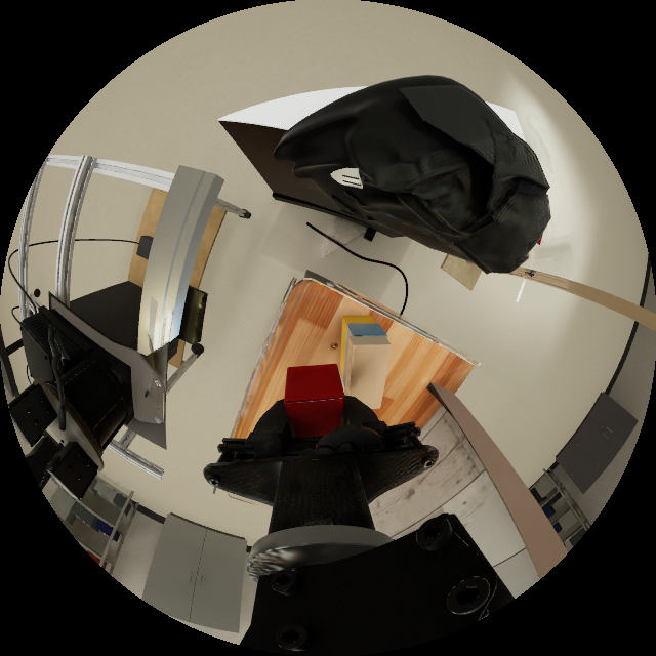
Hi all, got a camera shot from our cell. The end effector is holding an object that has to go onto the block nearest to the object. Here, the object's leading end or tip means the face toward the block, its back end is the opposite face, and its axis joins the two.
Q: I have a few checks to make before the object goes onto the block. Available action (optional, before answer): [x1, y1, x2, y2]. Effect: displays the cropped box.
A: [200, 280, 420, 500]
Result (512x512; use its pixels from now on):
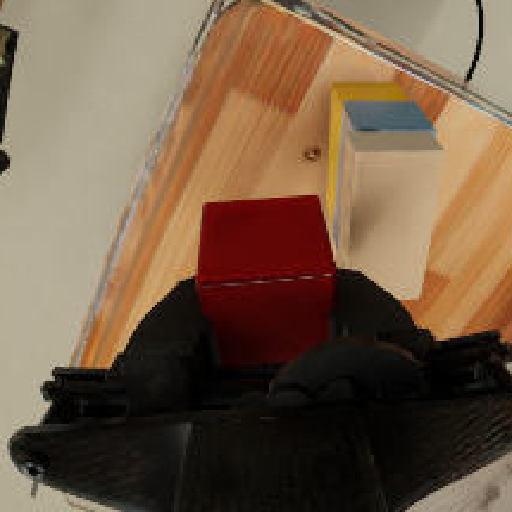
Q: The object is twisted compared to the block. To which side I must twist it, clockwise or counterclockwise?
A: Clockwise
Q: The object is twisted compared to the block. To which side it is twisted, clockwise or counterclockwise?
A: Counterclockwise
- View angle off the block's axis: 37°
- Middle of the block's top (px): [391, 233]
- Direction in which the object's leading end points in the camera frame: [-0.08, -0.45, 0.89]
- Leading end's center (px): [270, 280]
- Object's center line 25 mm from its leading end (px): [275, 348]
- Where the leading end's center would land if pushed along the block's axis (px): [268, 239]
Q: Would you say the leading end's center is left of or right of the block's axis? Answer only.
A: Left
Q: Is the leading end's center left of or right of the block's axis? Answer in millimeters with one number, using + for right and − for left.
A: -39
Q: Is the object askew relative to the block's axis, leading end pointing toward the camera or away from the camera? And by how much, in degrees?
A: Toward, 6°
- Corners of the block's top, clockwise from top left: [354, 151], [446, 150], [420, 299], [341, 304]
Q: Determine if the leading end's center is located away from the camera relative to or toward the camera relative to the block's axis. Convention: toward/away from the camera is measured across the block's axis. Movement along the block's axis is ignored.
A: Toward
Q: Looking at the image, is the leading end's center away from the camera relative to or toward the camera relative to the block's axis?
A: Toward
